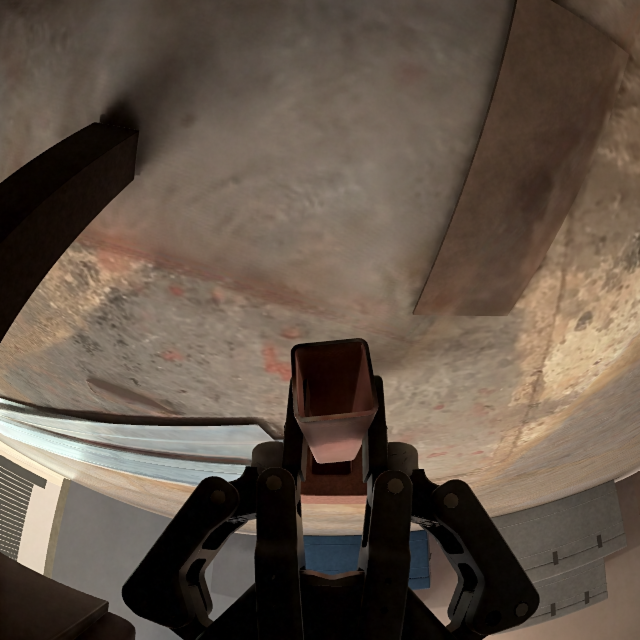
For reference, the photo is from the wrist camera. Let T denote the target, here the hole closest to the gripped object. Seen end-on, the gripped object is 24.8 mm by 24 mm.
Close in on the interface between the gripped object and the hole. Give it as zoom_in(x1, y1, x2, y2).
zoom_in(260, 330, 420, 490)
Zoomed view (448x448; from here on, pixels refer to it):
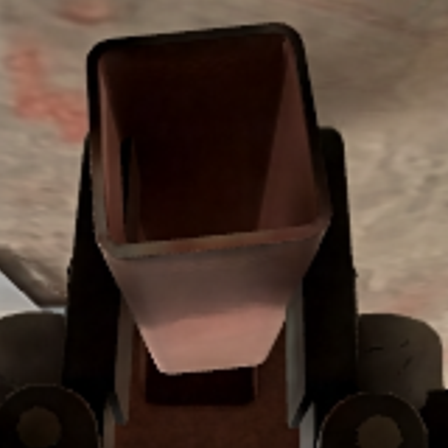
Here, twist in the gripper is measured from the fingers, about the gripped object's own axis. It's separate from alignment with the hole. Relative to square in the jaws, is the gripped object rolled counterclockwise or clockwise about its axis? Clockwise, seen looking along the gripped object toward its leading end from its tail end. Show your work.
Across its leading end, its midline runs from (152, 319) to (262, 308)
Square in the fingers, that would run from (151, 313) to (263, 314)
So it's rolled about 7° counterclockwise
Final answer: Counterclockwise
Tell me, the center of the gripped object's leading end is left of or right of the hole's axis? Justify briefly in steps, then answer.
Leading end at (207, 314), hole at (198, 349)
Gap along the axis ≈ 17.7 mm
Pushed straight in, it lands at (208, 339)
Its miss has a component of 10.3 px right
Scale that way ≈ 4.31 px/mm
Offset = 10.3 / 4.31 = 2.4 mm
Final answer: Right
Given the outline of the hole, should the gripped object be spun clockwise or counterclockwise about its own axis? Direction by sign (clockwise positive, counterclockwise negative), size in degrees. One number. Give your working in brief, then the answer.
Across its leading end, its midline runs from (152, 319) to (262, 308)
Matched to the hole, that would run from (151, 313) to (263, 314)
So it's rolled about 6° counterclockwise
Final answer: 6
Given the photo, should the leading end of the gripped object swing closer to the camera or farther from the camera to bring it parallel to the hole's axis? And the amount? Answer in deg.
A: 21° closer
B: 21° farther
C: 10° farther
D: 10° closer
D
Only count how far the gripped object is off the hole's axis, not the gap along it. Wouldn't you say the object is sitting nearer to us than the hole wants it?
No
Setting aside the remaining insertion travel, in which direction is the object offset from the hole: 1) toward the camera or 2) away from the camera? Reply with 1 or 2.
2
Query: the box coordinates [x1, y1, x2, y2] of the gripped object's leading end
[147, 254, 269, 375]
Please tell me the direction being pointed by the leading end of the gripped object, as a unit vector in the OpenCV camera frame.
[0.04, 0.53, 0.85]
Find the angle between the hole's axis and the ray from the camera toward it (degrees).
18°
